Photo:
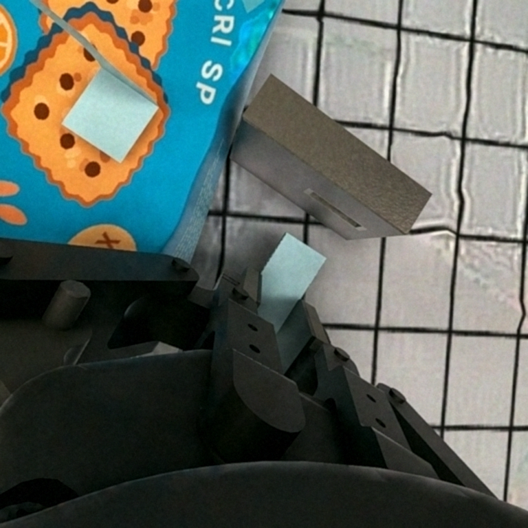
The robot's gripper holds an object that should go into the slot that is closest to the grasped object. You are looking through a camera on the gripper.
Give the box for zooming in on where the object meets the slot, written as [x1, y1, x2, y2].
[240, 160, 420, 340]
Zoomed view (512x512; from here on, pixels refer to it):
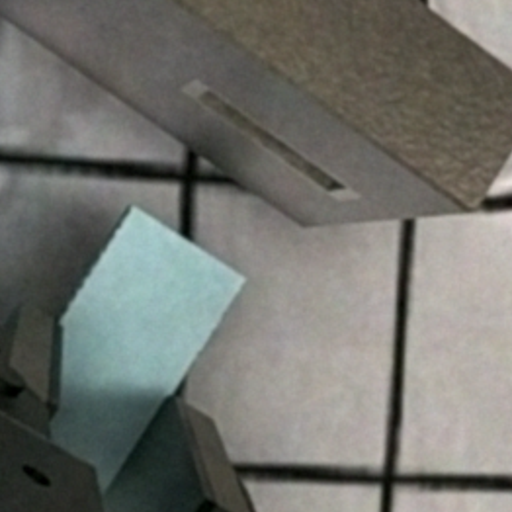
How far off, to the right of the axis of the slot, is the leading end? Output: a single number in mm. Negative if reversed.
-2.1
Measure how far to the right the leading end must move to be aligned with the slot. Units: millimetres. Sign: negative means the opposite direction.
2.1
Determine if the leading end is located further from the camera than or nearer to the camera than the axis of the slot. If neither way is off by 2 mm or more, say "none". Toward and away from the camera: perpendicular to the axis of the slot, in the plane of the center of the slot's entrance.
further
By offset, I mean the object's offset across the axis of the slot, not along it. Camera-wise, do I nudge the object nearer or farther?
nearer
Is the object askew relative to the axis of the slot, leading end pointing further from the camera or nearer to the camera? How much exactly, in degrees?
nearer, 6 deg
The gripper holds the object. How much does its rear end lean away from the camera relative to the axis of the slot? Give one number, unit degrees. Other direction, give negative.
6
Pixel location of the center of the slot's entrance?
[270, 142]
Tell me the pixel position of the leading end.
[188, 241]
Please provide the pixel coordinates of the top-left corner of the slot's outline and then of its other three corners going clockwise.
[194, 97], [208, 89], [348, 188], [327, 191]
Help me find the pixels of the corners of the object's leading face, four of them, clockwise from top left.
[128, 204], [133, 205], [247, 279], [240, 276]
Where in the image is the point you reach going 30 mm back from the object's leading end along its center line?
[72, 422]
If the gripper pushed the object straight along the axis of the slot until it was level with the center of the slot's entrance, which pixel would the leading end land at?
[251, 142]
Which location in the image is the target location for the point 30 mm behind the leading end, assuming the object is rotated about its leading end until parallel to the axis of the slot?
[71, 423]
